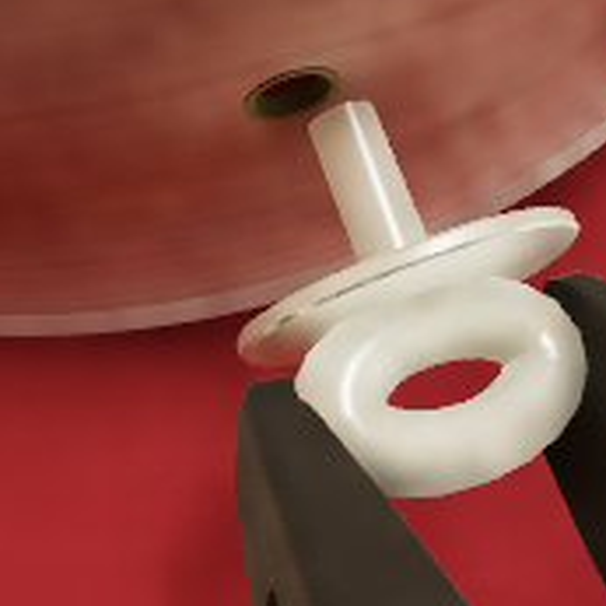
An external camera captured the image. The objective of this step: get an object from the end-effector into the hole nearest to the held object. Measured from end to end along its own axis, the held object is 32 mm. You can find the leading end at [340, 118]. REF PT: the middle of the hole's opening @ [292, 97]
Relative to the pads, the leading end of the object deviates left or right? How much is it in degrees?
2 deg left
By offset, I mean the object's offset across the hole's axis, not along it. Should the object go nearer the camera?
Yes
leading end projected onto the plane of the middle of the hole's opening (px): [334, 102]
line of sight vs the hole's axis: 66 deg
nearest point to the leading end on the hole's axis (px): [298, 113]
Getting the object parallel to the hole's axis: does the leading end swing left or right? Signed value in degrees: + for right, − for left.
1
